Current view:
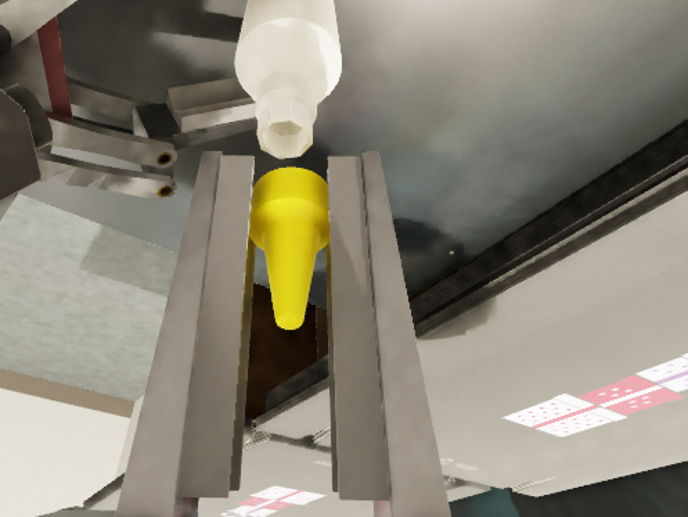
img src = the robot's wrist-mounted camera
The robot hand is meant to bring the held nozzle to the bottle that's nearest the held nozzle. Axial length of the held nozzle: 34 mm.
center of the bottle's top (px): (284, 138)
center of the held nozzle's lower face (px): (291, 196)
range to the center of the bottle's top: 12.2 cm
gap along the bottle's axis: 16.1 mm
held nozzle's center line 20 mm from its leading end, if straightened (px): (290, 266)
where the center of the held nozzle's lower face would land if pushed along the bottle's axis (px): (292, 152)

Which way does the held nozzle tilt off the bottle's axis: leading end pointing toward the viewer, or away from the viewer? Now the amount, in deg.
4.3° away

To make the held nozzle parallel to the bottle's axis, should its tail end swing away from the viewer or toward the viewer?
away

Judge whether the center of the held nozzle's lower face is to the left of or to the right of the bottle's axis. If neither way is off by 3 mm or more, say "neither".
neither

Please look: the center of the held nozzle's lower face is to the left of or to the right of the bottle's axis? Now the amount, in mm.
2.2 mm right

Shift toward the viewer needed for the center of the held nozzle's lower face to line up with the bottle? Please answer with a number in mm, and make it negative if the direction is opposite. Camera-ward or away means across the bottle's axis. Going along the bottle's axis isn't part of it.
5.0

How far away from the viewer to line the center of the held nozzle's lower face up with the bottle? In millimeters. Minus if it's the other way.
-5.0
